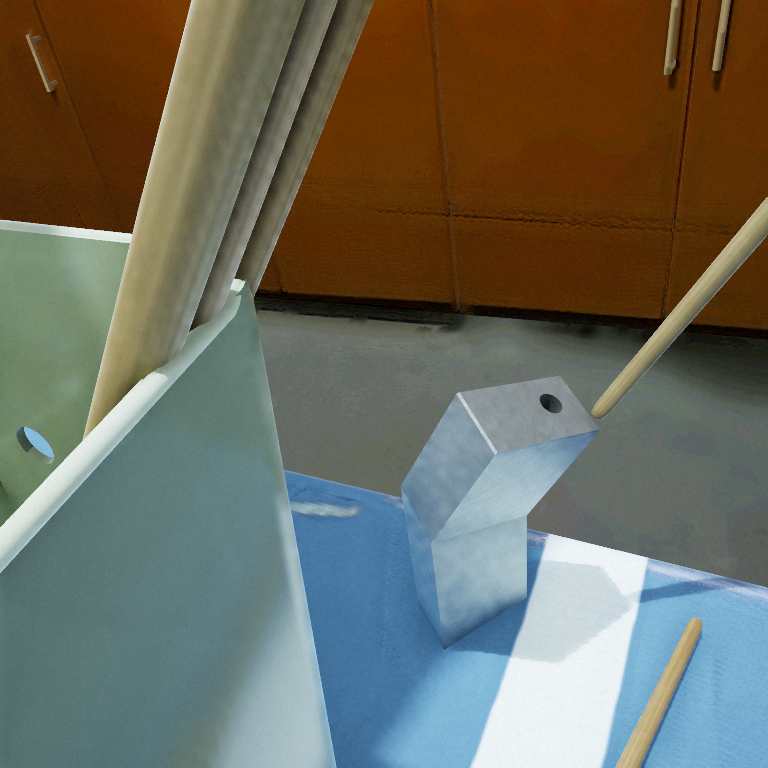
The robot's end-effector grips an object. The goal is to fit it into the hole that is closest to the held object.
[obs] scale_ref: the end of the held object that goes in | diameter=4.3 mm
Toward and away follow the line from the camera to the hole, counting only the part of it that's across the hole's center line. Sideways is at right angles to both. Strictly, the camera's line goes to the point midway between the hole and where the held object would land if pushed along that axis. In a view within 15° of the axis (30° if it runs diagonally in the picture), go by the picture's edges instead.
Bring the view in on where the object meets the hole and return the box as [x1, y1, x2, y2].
[530, 300, 720, 490]
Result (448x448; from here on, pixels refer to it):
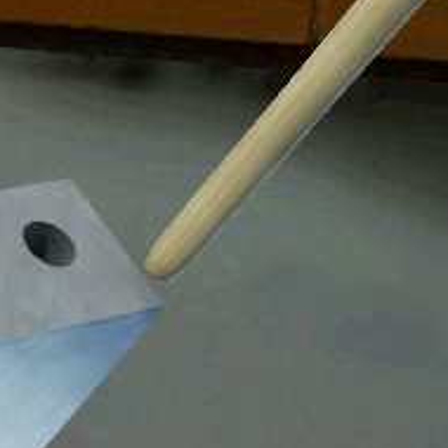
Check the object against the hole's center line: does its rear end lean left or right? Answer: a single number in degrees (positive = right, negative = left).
1
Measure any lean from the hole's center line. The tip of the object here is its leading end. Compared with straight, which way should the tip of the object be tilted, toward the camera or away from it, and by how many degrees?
Away from the camera, 17°
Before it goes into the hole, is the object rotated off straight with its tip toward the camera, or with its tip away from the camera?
It's rotated with its tip toward the camera.
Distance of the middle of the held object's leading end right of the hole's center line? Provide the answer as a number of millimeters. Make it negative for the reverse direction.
9.8
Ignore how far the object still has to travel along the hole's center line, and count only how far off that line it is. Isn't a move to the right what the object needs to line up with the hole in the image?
No
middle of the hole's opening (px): (49, 244)
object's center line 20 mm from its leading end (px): (286, 121)
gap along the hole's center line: 0.5 mm
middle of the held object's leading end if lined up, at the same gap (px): (52, 240)
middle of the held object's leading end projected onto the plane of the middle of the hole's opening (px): (151, 279)
